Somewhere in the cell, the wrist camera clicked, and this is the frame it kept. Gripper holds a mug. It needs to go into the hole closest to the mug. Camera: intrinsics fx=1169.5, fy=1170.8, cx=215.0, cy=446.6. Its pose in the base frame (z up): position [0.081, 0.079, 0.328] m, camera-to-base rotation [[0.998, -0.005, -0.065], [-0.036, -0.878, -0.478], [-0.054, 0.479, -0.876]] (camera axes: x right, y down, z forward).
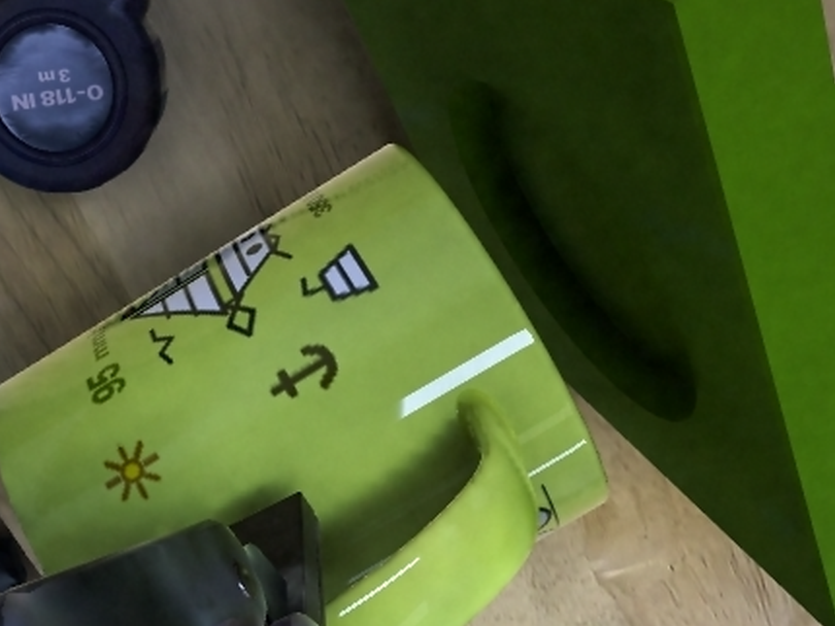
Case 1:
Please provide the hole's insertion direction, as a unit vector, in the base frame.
[0.83, 0.49, -0.25]
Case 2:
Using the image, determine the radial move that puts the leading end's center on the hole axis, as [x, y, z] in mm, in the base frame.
[-1.9, -3.4, -13.3]
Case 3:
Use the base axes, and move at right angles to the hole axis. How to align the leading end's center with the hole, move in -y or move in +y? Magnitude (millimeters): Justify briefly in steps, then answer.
Move down in the image ≈ -3.9 mm, along [0.55, -0.73, 0.40]
Move away from the camera ≈ 13.3 mm, along [0.02, -0.47, -0.88]
y: -3.9 × -0.73 + 13.3 × -0.47 = -3.4 mm
Answer: -y, 3.4 mm
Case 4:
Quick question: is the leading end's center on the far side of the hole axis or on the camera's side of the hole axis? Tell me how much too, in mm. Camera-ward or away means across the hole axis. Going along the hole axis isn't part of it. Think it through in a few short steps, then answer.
Leading end at [497, 321], hole at [563, 254]
Gap along the axis ≈ 21.9 mm
Pushed straight in, it lands at [589, 260]
Its miss has a component of 17.5 px towards the camera
Scale that way ≈ 1.31 px/mm
Offset = 17.5 / 1.31 = 13.4 mm
Answer: camera's side, 13.4 mm
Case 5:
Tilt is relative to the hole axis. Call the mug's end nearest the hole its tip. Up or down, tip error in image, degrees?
Down 3°
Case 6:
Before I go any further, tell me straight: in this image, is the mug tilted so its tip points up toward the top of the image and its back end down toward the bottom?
No
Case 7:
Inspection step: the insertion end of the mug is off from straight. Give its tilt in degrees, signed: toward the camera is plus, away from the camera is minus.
4°
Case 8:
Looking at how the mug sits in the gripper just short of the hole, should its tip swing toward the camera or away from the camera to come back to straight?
Its tip should swing 4° away from the camera.
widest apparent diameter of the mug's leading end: 418 px
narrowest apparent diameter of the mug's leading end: 51 px
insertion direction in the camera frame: [0.83, -0.56, -0.07]
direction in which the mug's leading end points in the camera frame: [0.85, -0.51, -0.14]
